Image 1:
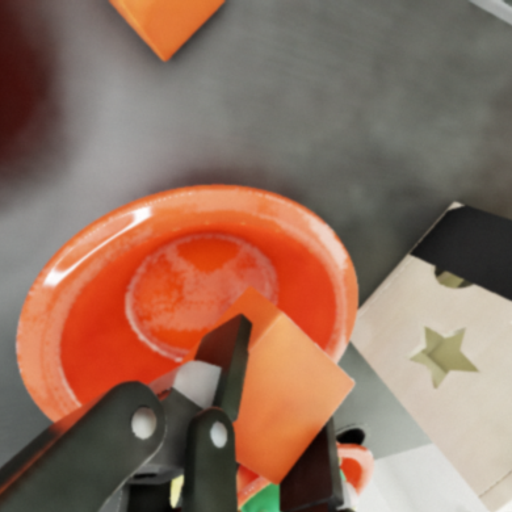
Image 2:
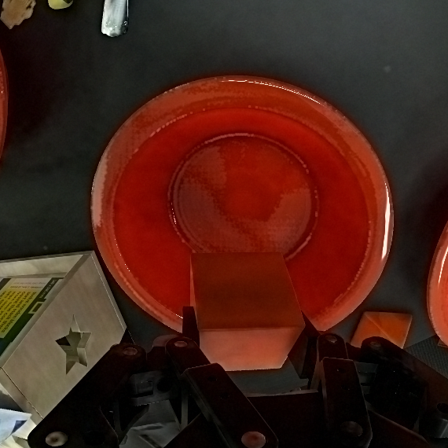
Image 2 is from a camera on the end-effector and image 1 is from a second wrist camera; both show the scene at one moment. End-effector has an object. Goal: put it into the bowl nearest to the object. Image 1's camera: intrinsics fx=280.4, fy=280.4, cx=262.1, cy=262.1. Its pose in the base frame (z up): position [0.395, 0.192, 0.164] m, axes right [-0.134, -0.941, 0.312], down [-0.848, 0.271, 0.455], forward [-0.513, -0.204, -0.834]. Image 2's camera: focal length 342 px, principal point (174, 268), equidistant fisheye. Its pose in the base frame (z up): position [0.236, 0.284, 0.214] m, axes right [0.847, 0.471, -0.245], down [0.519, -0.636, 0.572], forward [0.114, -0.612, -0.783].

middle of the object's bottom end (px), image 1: (248, 349)
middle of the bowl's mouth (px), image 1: (222, 350)
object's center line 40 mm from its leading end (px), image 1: (282, 392)
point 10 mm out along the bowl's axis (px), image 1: (226, 364)
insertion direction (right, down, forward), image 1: [-0.31, -0.46, 0.83]
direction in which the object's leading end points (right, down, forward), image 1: [-0.36, -0.12, 0.93]
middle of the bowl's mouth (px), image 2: (235, 243)
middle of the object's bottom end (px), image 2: (232, 279)
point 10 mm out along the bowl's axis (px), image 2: (233, 252)
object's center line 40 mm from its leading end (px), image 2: (239, 345)
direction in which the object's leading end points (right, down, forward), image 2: [0.01, -0.78, 0.63]
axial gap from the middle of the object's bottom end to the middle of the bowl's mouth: 13.2 mm
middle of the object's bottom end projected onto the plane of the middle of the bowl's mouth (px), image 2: (234, 265)
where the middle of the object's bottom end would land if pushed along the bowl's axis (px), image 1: (242, 331)
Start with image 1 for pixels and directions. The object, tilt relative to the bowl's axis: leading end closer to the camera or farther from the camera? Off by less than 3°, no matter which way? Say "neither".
farther
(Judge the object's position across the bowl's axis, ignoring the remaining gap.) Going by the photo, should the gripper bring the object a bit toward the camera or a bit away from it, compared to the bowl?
A bit away from the camera, 8.3 mm.
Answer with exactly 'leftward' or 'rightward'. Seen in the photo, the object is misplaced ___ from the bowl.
rightward
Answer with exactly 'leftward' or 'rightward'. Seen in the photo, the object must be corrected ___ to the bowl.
leftward
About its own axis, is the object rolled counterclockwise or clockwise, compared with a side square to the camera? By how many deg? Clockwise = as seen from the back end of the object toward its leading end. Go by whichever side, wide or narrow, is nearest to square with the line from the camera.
counterclockwise, 10°
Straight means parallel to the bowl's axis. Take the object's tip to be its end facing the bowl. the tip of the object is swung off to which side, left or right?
left
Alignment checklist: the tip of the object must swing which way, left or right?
right
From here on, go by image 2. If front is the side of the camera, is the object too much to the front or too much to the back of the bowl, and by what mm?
Too much to the back, 15.3 mm.
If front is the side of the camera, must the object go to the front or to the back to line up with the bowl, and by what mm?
To the front, 15.3 mm.
